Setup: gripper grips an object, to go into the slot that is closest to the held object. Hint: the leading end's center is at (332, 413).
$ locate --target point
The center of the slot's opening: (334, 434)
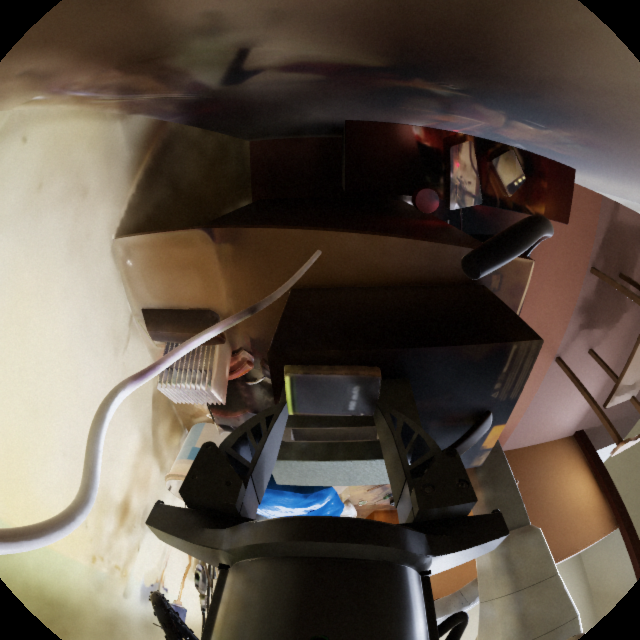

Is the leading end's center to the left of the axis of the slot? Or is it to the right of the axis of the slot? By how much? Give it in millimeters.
Left, 0.3 mm

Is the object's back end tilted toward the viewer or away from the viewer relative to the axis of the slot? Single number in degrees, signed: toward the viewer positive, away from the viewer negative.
1

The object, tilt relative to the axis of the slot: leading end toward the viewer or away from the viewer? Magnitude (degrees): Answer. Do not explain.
Away, 1°

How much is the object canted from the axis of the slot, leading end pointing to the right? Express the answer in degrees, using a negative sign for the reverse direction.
-1
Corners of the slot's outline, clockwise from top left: (291, 428), (378, 427), (380, 439), (289, 440)
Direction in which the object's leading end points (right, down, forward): [0.06, 0.86, 0.51]
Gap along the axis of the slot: 20.7 mm
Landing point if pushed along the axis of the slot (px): (334, 432)
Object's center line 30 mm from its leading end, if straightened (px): (329, 379)
